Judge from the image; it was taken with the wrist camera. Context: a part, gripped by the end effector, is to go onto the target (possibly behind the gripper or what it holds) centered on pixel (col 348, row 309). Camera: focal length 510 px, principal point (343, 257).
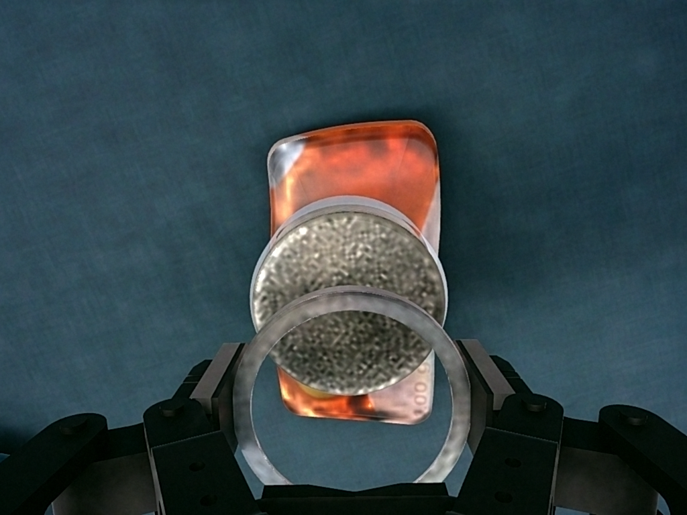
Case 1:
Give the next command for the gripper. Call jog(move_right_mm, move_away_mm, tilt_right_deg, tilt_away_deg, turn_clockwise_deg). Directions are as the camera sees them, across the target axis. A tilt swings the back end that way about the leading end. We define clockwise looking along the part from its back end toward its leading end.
jog(-0.4, -20.9, 0, 7, 0)
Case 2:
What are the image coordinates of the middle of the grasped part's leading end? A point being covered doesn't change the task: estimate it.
(351, 397)
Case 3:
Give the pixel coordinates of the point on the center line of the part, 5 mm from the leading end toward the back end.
(351, 405)
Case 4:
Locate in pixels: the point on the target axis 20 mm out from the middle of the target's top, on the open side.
(348, 337)
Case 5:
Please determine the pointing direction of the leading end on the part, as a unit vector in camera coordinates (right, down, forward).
[0.00, -0.12, 0.99]
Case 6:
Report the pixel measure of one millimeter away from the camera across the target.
3.3
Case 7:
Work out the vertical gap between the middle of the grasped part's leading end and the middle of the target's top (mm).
12.4
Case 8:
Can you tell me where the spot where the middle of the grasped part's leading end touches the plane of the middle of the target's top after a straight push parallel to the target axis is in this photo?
(351, 376)
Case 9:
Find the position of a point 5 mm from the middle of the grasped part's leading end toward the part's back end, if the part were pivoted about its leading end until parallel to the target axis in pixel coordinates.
(351, 407)
